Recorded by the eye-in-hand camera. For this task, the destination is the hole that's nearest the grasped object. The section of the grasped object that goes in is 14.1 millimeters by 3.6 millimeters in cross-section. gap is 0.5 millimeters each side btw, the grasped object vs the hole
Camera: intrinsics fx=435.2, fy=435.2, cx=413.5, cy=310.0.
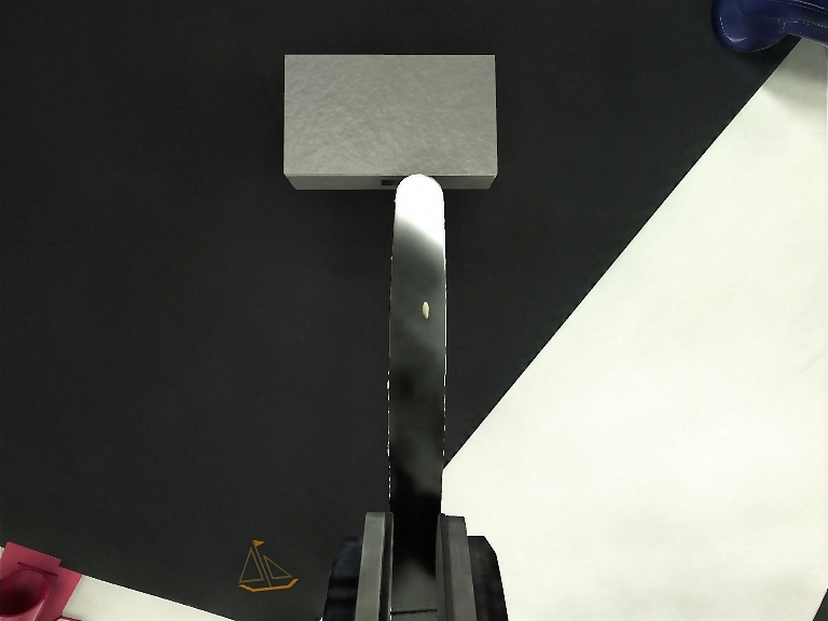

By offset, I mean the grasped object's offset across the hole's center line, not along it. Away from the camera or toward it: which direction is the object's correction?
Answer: Away from the camera.

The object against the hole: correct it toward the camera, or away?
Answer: away

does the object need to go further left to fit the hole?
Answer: yes

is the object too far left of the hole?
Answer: no

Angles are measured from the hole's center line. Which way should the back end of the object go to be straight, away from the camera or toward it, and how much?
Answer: Toward the camera, 6 degrees.

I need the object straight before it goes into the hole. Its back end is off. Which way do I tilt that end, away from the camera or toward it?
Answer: Toward the camera.

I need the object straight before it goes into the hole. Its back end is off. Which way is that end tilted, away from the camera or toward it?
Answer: Away from the camera.
